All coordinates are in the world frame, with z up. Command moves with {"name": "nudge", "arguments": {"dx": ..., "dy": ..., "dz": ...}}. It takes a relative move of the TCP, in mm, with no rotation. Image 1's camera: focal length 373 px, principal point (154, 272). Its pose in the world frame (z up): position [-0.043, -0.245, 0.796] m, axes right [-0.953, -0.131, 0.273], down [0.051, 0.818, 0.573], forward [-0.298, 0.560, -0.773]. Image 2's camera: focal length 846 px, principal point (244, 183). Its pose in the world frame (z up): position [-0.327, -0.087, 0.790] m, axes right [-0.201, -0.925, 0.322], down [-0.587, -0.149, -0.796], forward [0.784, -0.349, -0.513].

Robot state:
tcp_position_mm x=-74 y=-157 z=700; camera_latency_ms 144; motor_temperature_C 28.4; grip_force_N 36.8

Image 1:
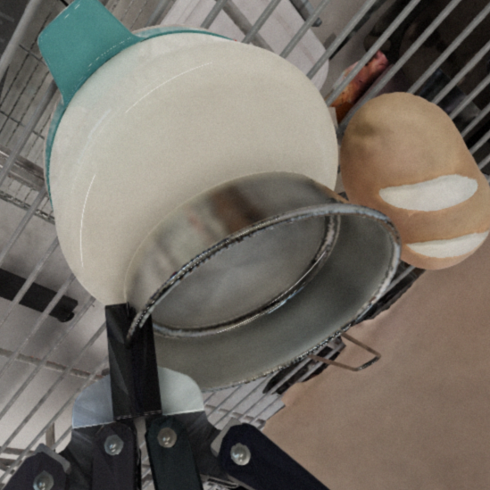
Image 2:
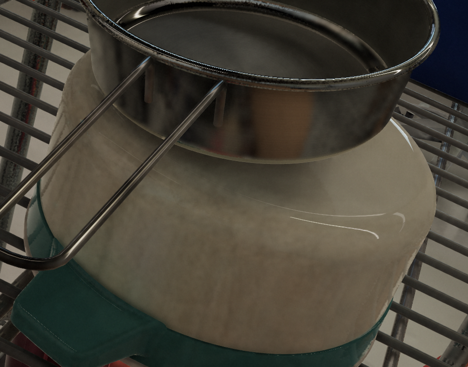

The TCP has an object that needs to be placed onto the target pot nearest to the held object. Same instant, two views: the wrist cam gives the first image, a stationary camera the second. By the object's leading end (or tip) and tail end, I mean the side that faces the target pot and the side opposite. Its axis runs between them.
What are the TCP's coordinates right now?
x=-74 y=-157 z=700
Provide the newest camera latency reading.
144 ms
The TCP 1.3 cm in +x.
{"name": "nudge", "arguments": {"dx": 13, "dy": 0, "dz": 0}}
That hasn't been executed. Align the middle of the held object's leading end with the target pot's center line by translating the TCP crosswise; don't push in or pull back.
{"name": "nudge", "arguments": {"dx": 5, "dy": -13, "dz": 0}}
